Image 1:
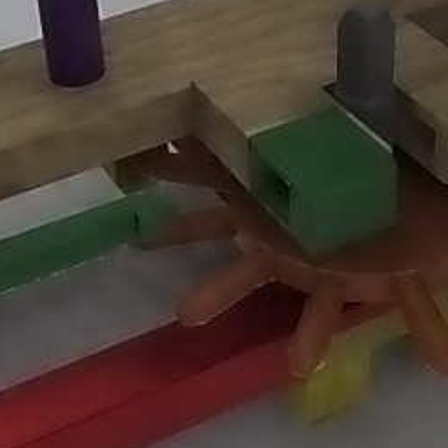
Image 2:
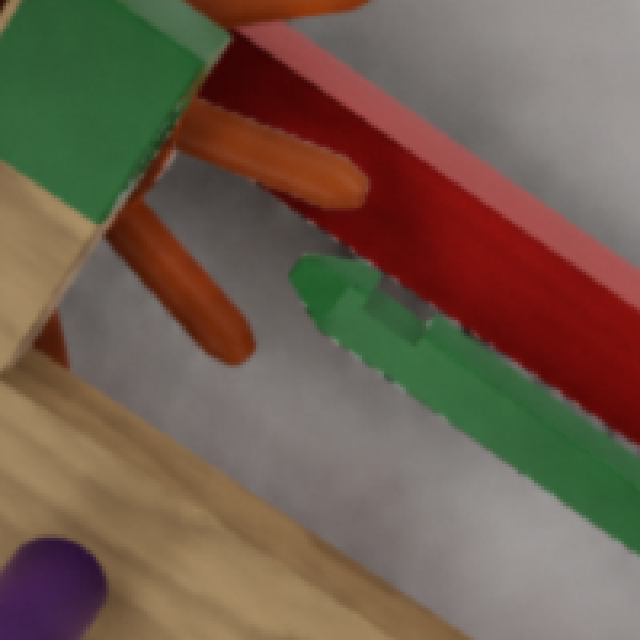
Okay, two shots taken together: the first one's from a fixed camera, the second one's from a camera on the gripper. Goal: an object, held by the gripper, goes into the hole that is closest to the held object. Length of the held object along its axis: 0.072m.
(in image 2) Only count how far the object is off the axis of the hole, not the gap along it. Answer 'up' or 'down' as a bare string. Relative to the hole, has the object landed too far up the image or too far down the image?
down

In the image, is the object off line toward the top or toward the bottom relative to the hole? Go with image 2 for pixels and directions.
Toward the bottom

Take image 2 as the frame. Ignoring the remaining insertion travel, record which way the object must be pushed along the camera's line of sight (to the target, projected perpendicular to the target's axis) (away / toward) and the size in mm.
Away, 2.6 mm

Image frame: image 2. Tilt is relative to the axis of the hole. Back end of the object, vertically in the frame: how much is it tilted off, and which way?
2°, down

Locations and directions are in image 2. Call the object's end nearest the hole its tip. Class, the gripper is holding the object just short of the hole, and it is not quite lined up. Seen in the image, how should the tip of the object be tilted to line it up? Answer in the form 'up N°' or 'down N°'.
down 2°
